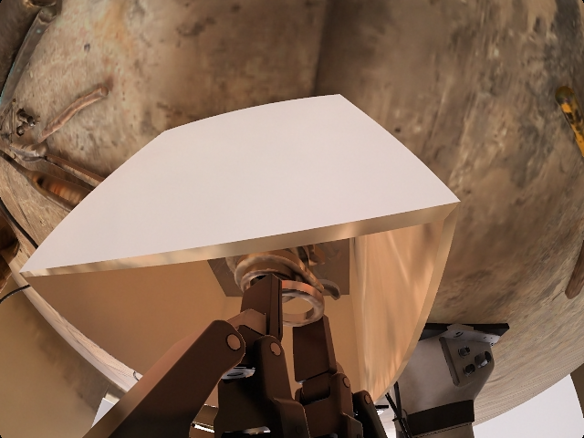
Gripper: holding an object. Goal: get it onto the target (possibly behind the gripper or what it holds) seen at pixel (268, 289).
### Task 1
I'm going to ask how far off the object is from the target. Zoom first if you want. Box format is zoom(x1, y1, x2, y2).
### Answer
zoom(220, 190, 390, 360)
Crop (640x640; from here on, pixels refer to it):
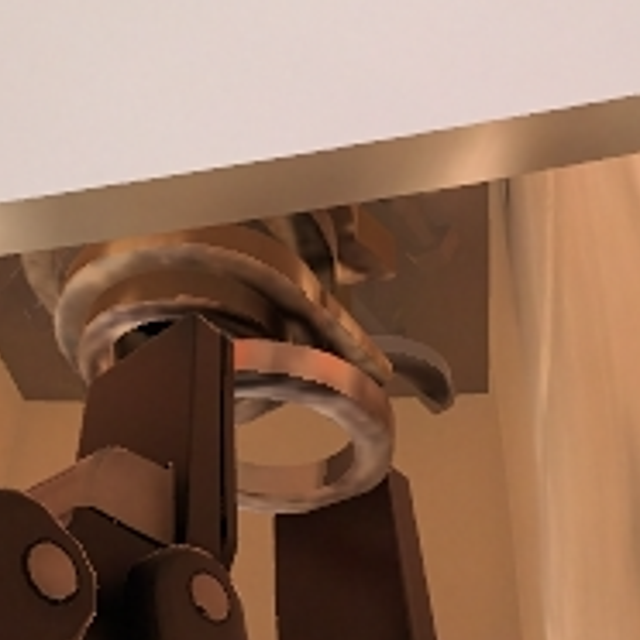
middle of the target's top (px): (183, 373)
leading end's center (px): (268, 419)
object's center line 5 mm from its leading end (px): (264, 448)
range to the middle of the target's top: 15.8 cm
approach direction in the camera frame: [0.09, -0.57, 0.82]
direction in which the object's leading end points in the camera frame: [0.10, -0.58, 0.80]
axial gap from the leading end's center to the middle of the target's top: 16.1 mm
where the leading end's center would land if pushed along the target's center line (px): (278, 337)
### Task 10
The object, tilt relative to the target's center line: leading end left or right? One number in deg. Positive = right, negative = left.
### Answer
+1
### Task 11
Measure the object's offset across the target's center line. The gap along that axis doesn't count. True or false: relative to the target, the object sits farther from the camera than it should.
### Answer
False
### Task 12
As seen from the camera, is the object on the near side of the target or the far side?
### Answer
near
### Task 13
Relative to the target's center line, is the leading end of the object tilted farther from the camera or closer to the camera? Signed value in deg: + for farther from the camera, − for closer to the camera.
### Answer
-1
